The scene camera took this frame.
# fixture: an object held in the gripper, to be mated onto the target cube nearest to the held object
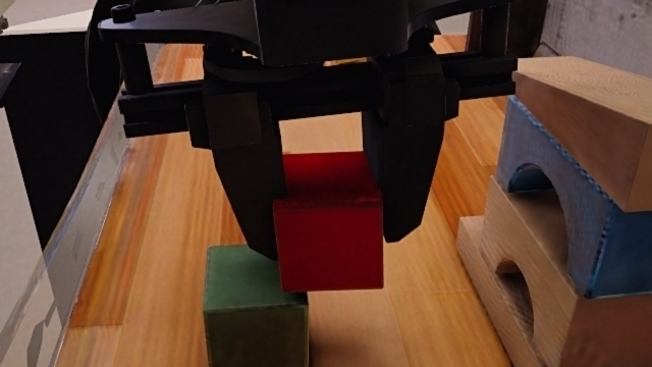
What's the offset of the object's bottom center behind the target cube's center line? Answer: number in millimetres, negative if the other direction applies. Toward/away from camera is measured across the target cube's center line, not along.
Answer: 1.4
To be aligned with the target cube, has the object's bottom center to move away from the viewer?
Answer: No
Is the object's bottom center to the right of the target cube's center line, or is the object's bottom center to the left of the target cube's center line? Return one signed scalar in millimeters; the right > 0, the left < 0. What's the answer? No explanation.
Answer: 23.1
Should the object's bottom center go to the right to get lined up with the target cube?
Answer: No
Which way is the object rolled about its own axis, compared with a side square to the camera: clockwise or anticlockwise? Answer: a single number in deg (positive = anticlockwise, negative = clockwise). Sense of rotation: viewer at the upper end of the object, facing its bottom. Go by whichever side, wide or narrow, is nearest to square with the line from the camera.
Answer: -2
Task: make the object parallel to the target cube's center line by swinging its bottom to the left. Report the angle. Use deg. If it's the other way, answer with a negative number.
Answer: 4
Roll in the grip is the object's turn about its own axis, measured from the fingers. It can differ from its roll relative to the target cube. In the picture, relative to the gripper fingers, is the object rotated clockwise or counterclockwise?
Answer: It's rotated clockwise.
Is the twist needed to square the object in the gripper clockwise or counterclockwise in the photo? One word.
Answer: counterclockwise
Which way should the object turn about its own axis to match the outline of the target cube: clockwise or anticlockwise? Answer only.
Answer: Anticlockwise
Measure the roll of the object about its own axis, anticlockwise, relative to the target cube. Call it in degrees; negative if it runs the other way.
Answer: -7
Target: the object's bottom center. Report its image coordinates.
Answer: (333, 260)
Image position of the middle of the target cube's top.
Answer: (254, 272)
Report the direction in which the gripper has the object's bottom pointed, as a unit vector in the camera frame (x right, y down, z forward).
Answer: [0.05, 0.87, 0.50]
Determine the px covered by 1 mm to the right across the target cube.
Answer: 3.4
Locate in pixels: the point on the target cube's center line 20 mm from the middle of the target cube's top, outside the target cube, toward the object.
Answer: (251, 215)
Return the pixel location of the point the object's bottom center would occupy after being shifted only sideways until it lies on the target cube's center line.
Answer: (254, 265)
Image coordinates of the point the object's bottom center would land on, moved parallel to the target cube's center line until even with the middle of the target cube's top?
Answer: (332, 267)
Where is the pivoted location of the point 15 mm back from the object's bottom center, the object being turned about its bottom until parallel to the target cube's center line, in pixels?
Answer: (334, 218)
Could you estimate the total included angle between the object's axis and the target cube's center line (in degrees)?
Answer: 4
